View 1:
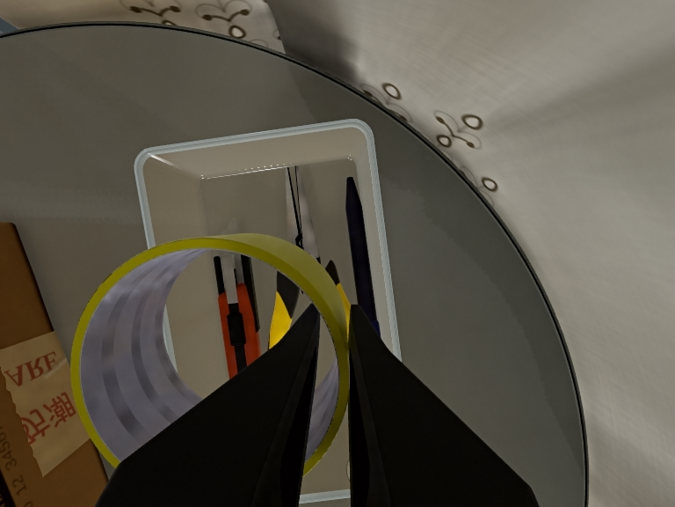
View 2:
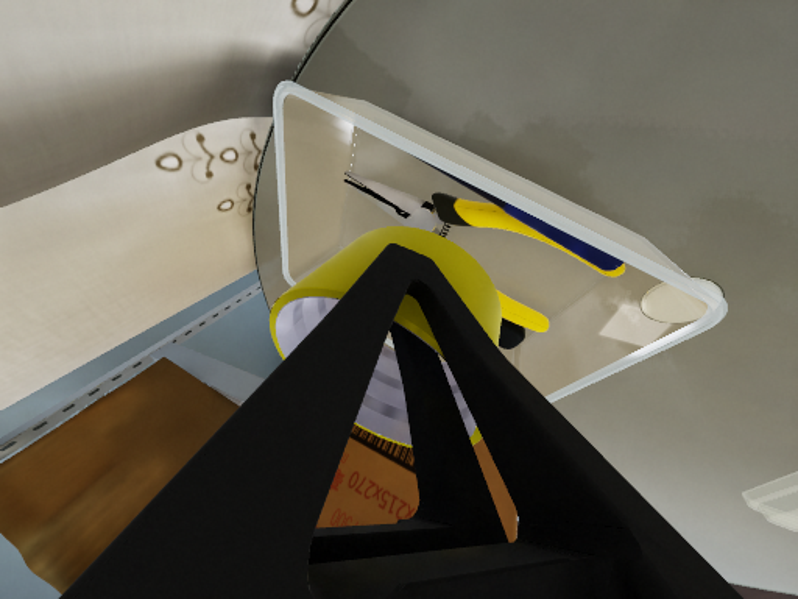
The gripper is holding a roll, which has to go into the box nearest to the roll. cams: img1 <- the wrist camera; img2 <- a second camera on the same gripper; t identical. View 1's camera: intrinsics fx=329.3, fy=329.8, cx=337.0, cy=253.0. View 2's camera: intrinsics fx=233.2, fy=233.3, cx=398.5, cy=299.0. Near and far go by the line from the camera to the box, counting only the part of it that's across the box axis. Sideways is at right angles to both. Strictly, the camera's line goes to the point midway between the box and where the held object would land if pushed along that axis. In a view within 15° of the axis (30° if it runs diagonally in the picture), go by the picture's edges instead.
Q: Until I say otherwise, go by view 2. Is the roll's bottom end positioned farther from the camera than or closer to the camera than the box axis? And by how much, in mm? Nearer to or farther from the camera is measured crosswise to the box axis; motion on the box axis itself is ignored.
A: farther, 11.4 mm
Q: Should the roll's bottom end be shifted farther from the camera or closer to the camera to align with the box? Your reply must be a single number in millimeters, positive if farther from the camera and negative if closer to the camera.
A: -11.4
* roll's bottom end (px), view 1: [250, 329]
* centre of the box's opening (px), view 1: [277, 326]
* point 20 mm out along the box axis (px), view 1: [267, 341]
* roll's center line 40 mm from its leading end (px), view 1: [216, 369]
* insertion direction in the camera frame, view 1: [0.01, -0.07, 1.00]
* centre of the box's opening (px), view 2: [421, 291]
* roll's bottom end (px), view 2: [410, 308]
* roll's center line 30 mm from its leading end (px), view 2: [384, 352]
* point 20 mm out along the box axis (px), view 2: [405, 317]
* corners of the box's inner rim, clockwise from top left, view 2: [274, 83], [731, 314], [512, 419], [284, 281]
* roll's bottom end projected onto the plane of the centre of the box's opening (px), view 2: [412, 305]
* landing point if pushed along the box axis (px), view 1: [252, 327]
